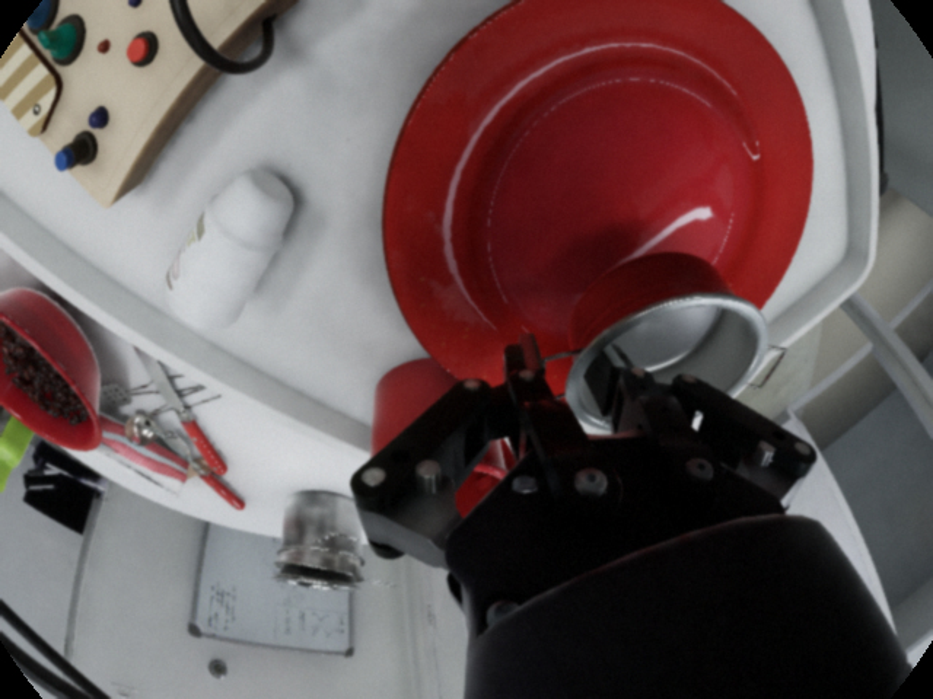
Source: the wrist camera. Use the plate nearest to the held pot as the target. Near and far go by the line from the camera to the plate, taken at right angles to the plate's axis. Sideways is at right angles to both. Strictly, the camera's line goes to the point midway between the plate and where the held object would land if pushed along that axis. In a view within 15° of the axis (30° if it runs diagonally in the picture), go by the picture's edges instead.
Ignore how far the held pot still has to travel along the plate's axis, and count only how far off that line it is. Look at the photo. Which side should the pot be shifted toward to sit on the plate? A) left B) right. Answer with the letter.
B
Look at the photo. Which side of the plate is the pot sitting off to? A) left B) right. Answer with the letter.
A
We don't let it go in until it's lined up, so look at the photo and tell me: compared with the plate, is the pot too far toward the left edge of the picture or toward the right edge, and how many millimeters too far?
Toward the left edge, 30.0 mm
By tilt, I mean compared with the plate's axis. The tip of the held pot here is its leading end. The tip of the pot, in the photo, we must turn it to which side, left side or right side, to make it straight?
left
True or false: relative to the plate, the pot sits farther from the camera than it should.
True
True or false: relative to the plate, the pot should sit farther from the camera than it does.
False
